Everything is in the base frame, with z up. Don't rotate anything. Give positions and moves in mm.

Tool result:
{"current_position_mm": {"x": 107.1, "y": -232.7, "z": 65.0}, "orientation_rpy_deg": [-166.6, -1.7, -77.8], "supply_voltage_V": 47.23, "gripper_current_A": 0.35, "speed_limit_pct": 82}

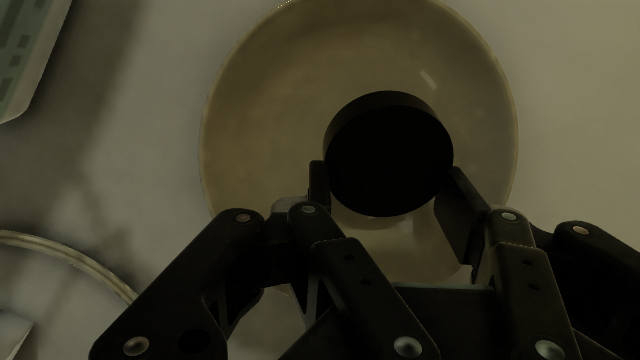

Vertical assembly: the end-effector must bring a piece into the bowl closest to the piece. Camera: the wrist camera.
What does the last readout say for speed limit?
82%
